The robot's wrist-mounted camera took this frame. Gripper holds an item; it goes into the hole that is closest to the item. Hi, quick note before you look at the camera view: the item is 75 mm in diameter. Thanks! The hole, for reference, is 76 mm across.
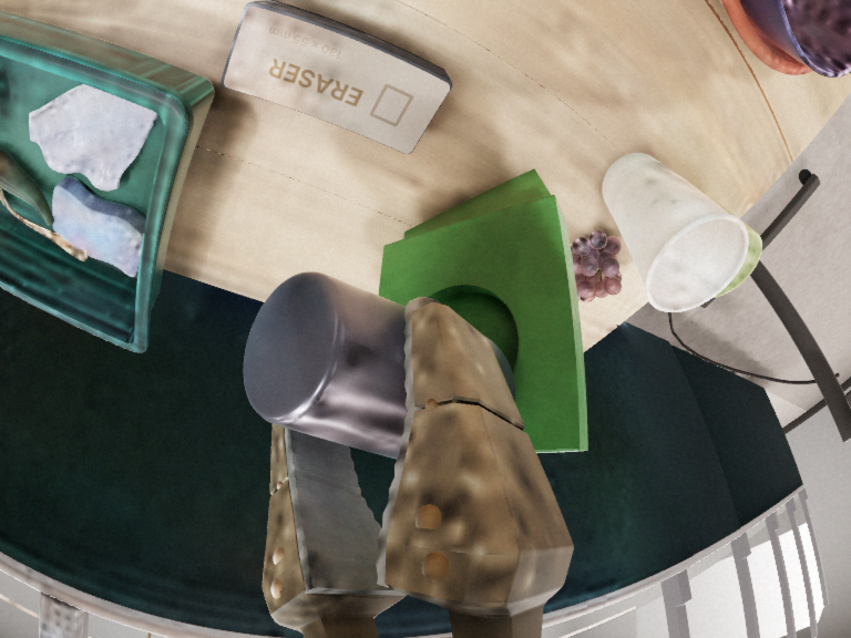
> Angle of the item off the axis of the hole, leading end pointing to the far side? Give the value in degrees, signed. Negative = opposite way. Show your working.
If it were straight, the item would be seen about 31° from end-on
It's seen about 30° from end-on
Its back end leans 31 - 30 = 1° to the near side, so its leading end points to the far side
Final answer: 1
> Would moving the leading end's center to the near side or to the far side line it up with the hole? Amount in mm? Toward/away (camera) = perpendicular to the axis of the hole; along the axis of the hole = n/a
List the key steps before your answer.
Leading end at [446, 398], hole at [450, 350]
Gap along the axis ≈ 0.6 mm
Pushed straight in, it lands at [447, 398]
Its miss has a component of 16.3 px to the near side
Scale that way ≈ 1.62 px/mm
Offset = 16.3 / 1.62 = 10.1 mm
Final answer: 10.1 mm to the far side
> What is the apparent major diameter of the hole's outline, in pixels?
141
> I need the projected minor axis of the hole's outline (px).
118
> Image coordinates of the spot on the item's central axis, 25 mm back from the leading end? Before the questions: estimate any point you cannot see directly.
[420, 390]
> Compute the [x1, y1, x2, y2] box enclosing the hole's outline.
[393, 284, 518, 421]
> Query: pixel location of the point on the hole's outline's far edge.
[400, 330]
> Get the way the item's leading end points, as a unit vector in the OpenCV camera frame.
[0.53, 0.32, 0.78]
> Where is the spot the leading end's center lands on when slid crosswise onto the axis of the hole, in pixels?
[450, 349]
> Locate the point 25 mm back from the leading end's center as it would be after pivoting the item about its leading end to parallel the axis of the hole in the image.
[420, 389]
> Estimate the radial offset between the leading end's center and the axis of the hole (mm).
26.1
